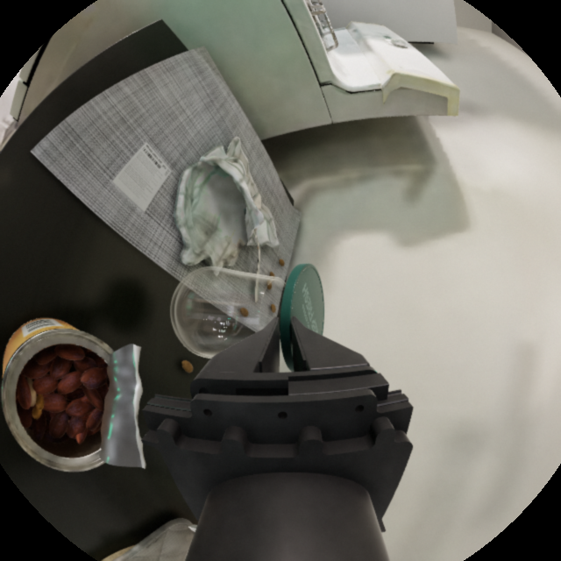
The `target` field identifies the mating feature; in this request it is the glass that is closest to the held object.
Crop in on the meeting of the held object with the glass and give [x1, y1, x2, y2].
[180, 230, 360, 410]
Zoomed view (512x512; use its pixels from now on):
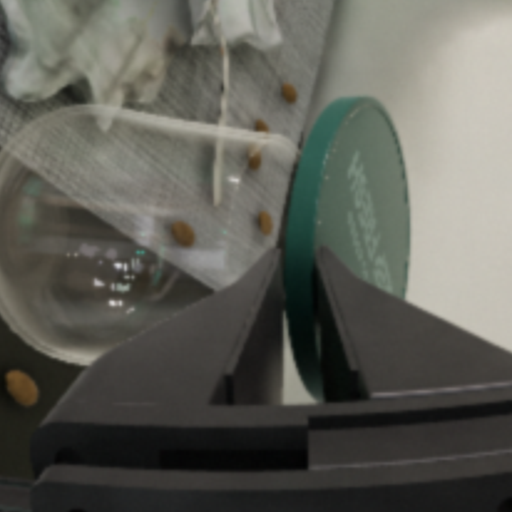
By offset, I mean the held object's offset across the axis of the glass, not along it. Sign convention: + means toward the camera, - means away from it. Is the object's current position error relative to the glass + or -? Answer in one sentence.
The error is +.
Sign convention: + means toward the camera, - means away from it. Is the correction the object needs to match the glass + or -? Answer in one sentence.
The correction is -.
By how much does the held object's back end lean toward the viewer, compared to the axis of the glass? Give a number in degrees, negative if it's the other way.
1
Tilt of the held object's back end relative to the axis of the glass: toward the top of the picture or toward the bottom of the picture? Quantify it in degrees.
1° down
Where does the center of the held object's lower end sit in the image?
(349, 252)
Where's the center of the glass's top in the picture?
(280, 249)
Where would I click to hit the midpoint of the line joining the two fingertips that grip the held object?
(301, 272)
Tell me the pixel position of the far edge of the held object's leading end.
(391, 253)
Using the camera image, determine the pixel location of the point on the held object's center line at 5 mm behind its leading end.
(365, 253)
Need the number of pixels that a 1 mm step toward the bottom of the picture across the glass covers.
3.3
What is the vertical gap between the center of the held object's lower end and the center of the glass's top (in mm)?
24
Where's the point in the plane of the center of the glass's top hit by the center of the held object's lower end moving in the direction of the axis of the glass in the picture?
(272, 249)
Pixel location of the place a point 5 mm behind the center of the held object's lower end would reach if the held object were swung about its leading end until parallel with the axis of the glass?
(366, 253)
